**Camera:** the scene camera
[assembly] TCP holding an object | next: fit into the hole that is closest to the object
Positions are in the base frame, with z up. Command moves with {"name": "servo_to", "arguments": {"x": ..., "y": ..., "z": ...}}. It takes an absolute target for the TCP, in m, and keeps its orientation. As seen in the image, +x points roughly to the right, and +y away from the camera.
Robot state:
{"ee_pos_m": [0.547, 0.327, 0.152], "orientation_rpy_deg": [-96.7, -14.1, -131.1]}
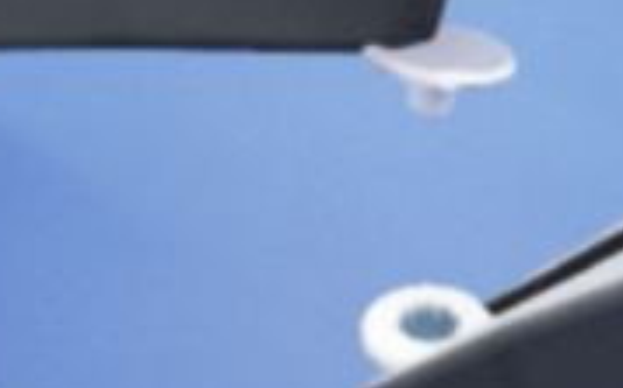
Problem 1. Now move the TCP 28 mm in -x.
{"name": "servo_to", "arguments": {"x": 0.519, "y": 0.327, "z": 0.152}}
